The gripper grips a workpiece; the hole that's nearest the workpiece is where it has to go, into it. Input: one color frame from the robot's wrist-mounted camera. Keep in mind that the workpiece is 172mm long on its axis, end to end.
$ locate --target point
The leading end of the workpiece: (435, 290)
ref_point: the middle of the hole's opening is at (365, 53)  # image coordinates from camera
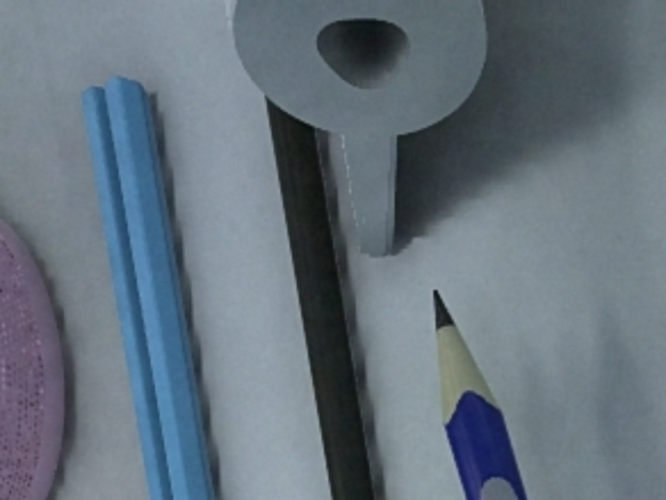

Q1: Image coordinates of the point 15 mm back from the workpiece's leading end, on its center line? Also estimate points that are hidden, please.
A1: (471, 413)

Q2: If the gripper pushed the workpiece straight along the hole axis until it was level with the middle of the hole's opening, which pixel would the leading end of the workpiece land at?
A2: (406, 105)

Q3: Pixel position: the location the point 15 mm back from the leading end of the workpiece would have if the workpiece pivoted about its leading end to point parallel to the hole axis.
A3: (454, 416)

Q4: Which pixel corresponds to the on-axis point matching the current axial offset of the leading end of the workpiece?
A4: (397, 259)

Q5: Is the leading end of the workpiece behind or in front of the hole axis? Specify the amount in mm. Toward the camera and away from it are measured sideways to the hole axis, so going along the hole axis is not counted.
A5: 7.7 mm behind

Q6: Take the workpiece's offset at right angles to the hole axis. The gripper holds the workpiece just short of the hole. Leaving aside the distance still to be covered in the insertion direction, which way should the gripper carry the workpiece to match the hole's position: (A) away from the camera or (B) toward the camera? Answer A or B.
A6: B

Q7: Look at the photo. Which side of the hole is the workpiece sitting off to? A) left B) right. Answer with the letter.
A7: B

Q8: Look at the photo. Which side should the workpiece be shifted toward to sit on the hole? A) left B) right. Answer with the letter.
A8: A
